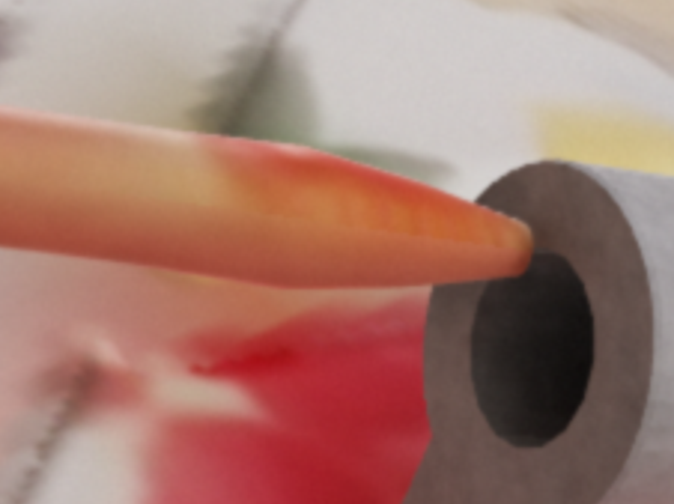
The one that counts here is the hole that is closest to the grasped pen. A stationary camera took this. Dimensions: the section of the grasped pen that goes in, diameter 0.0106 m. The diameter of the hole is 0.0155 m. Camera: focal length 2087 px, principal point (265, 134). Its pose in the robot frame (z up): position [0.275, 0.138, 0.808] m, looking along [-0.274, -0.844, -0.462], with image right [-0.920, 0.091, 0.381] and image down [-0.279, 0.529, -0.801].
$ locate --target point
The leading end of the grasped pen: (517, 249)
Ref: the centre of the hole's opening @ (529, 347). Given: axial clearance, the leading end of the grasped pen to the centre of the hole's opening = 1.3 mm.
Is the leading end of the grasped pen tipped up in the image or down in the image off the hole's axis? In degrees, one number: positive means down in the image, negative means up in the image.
1

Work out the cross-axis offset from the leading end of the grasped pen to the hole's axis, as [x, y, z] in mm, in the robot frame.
[-1.5, 5.1, -5.4]

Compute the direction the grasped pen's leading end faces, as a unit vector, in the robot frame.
[-0.98, -0.21, 0.02]

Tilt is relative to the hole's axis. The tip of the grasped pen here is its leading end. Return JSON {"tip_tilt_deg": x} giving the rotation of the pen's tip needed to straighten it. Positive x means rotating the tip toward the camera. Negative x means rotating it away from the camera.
{"tip_tilt_deg": -4}

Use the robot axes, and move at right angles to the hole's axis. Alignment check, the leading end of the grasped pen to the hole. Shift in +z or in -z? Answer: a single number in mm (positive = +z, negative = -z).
-5

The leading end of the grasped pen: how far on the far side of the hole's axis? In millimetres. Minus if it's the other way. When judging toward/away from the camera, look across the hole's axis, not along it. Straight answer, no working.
1

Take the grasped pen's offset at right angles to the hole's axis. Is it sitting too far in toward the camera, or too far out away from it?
Too far out away from it

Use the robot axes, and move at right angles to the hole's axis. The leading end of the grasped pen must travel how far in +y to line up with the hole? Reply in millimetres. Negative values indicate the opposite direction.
5
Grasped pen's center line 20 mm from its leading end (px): (291, 217)
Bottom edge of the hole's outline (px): (519, 449)
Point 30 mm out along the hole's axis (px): (191, 316)
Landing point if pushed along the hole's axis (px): (530, 250)
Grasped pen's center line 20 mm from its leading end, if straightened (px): (299, 223)
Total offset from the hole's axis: 8 mm
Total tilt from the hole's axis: 4°
